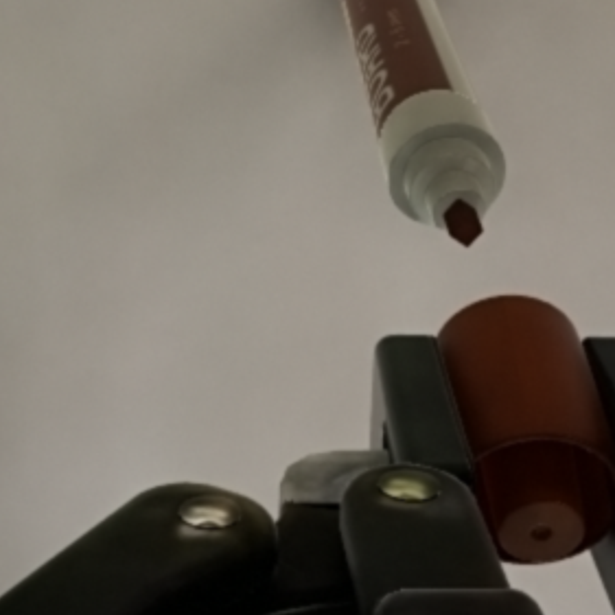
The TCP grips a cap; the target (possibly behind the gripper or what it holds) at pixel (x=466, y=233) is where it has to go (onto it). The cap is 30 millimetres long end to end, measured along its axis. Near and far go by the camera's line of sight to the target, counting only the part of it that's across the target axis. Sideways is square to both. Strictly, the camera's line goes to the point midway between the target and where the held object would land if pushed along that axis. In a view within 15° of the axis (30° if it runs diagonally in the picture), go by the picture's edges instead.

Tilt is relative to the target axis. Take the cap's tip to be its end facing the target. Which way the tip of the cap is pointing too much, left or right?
It points too much to the right.

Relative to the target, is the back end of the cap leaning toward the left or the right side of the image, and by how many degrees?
Toward the left side, 5 degrees

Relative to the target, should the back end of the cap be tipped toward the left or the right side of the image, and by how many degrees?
Toward the right side, 5 degrees

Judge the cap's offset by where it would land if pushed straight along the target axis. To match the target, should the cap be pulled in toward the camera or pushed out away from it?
Pulled in

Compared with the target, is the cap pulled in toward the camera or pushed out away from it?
Pushed out

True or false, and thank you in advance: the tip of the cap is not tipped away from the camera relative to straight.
True

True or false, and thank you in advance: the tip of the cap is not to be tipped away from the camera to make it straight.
False

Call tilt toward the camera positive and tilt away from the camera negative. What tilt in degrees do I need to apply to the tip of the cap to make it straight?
-2°
